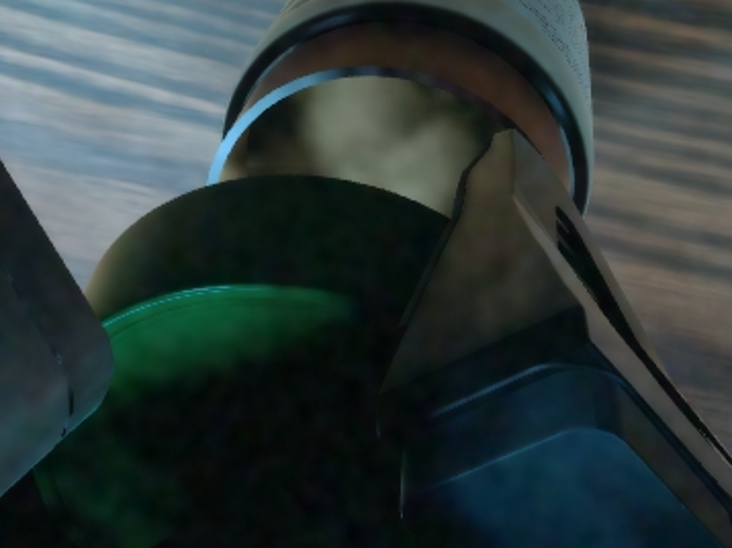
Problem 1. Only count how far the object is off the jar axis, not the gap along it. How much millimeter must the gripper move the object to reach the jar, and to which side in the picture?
3.4 mm to the right

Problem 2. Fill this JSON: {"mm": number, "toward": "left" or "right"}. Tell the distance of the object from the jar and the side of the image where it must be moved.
{"mm": 3.4, "toward": "right"}

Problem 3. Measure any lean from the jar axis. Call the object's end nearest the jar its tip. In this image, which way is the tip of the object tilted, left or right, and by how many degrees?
Left, 5 degrees

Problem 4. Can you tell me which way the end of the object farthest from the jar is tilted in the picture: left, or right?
Right

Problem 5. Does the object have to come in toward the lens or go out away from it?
in

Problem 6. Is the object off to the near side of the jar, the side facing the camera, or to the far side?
far

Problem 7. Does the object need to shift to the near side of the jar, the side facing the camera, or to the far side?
near

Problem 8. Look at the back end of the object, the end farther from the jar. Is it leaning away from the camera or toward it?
Away
